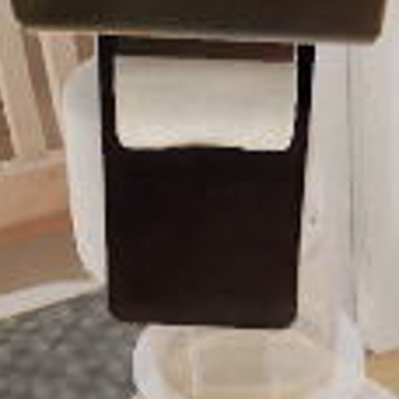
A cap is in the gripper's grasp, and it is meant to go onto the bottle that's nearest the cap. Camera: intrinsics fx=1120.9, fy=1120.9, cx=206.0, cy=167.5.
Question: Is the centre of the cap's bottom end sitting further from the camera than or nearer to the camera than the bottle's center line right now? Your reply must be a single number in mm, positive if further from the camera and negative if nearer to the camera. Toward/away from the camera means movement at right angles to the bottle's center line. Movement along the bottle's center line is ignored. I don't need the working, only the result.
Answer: -1.1
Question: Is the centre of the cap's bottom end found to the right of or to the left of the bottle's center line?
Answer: Left
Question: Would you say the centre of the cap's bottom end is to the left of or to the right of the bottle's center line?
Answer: Left
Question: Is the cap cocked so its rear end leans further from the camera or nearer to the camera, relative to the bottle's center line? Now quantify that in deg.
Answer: 1 degree further
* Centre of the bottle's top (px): [237, 232]
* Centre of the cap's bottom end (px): [199, 227]
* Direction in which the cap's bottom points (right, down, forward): [0.10, 0.87, 0.49]
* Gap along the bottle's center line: 2.2 mm
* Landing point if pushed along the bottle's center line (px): [201, 241]
